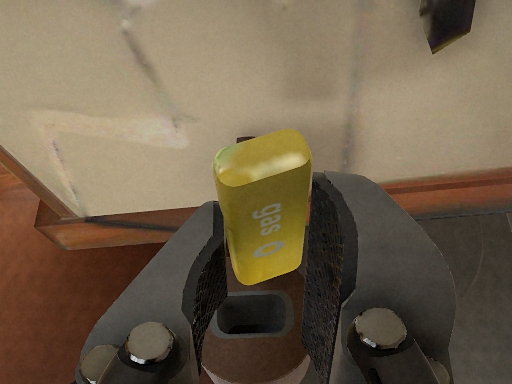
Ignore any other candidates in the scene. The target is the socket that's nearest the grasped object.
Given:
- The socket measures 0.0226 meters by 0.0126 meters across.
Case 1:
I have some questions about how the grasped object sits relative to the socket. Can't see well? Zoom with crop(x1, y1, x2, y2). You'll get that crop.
crop(120, 84, 420, 384)
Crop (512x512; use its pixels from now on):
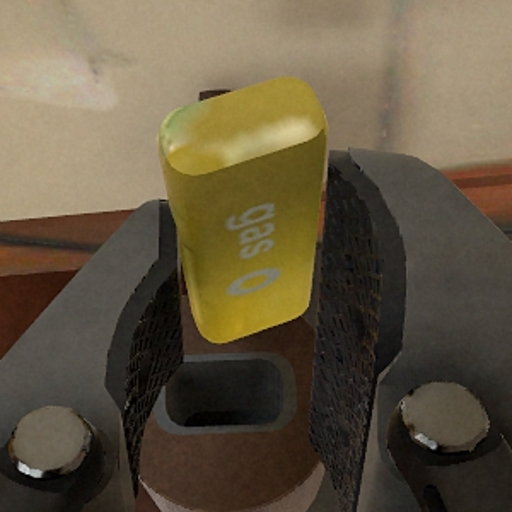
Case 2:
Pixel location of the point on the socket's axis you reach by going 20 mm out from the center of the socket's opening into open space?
[218, 359]
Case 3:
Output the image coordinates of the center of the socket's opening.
[224, 392]
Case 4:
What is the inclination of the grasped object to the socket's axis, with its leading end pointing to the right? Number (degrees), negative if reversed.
0
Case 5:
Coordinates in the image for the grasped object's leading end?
[251, 307]
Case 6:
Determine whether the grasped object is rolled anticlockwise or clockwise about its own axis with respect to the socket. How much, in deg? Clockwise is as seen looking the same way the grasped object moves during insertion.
Anticlockwise, 18 degrees
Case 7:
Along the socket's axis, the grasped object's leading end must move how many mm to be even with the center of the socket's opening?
13.6 mm
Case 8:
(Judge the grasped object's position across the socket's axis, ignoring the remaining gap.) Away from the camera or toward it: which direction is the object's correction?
Toward the camera.
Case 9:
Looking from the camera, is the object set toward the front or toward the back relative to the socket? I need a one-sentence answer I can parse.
It is set toward the back.
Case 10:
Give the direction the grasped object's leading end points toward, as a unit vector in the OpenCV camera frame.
[0.04, 0.50, 0.87]
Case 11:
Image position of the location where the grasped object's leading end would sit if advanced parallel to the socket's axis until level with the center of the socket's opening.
[252, 333]
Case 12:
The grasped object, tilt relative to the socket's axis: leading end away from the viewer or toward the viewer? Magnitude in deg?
0 degrees
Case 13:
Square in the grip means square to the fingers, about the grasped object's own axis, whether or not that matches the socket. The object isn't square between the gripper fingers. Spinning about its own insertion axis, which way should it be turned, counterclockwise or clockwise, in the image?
clockwise
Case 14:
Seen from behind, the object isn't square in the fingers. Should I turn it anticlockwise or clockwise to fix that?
clockwise
